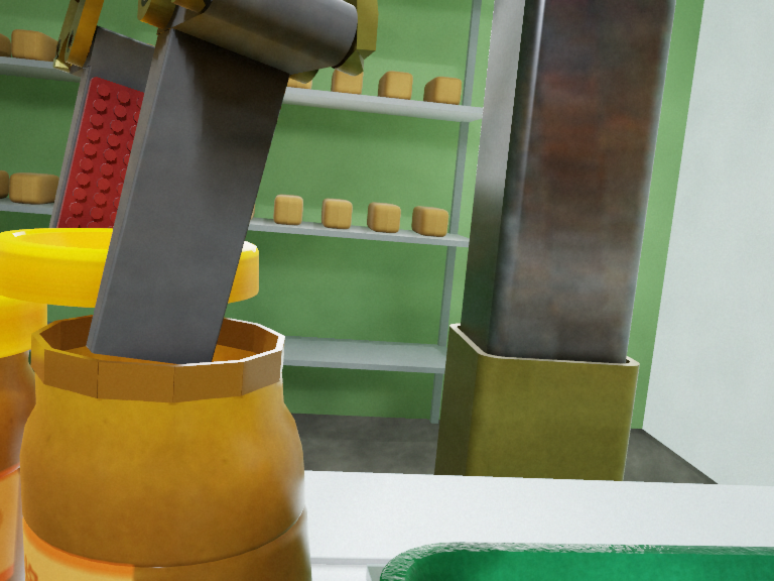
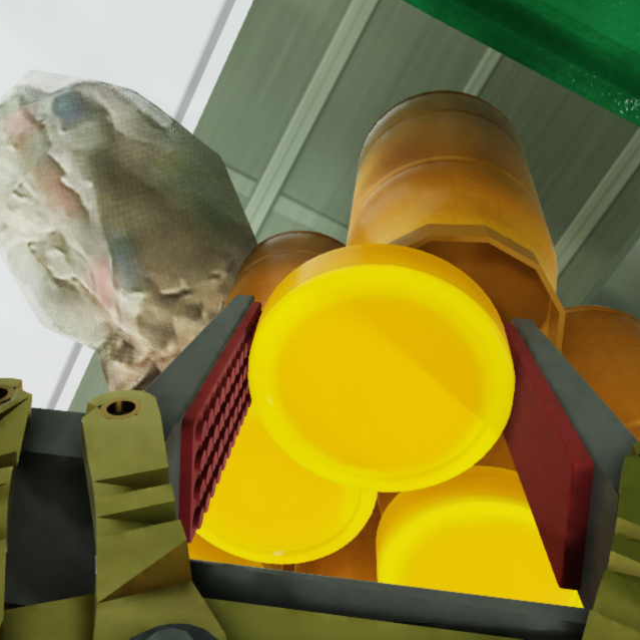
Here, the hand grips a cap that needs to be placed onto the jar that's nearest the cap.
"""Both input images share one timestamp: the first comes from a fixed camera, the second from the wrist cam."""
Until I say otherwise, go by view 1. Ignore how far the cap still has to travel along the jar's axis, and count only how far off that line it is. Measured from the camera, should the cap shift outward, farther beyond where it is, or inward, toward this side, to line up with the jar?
Inward

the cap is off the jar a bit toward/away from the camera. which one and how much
away, 16 mm

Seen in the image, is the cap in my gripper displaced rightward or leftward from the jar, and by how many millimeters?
Leftward, 8 mm

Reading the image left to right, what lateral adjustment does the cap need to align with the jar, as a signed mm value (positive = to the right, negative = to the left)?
+8 mm

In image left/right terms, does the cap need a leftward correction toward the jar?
No
